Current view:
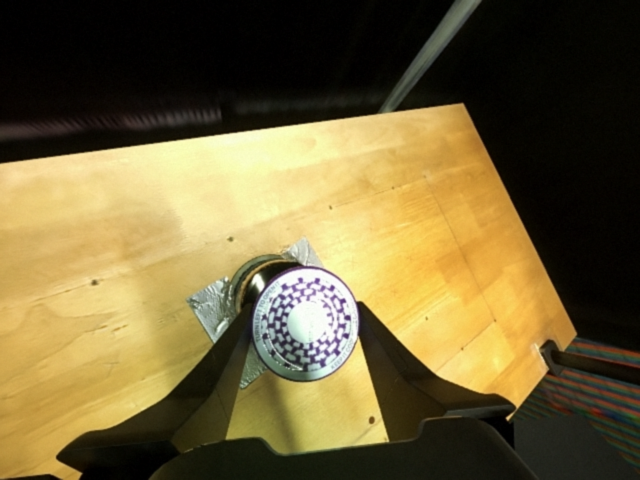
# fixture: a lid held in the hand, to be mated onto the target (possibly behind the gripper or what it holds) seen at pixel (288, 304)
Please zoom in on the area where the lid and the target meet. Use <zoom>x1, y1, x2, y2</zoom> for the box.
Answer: <zoom>190, 180, 420, 410</zoom>
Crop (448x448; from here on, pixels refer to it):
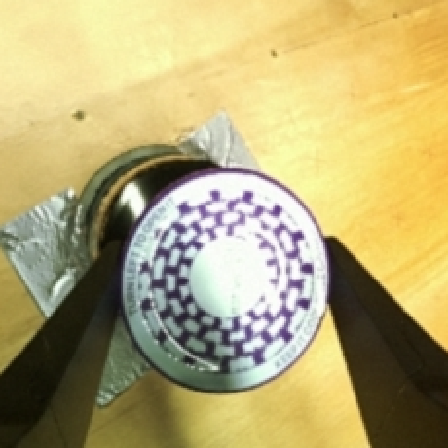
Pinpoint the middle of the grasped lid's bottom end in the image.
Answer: (226, 271)
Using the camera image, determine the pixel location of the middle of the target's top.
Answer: (191, 242)
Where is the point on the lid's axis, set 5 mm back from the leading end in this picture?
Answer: (227, 275)
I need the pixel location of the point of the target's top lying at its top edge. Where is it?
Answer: (194, 157)
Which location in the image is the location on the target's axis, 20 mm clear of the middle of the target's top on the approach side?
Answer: (202, 248)
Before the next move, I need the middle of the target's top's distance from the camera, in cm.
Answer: 14.9 cm
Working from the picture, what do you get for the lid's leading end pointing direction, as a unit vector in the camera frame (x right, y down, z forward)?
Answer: [-0.13, 0.17, 0.98]
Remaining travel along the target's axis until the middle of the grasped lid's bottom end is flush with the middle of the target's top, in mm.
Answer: Unclear from nearly end-on: roughly 4 to 20 mm. A side view would help.
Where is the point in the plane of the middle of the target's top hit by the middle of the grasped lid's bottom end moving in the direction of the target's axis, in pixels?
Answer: (215, 264)
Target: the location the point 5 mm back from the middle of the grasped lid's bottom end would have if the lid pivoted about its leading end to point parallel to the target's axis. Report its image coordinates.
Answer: (230, 274)
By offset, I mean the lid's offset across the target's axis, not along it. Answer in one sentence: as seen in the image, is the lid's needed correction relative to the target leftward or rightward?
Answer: Its needed correction is leftward.
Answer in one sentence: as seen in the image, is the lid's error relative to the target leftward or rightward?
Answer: Its error is rightward.
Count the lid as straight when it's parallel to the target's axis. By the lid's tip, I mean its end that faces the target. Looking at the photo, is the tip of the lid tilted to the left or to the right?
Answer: To the right.
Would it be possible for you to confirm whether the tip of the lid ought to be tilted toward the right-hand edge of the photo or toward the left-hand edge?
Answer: It ought to be tilted toward the left-hand edge.
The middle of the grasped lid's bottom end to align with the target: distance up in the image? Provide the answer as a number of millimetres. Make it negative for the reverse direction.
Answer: +8
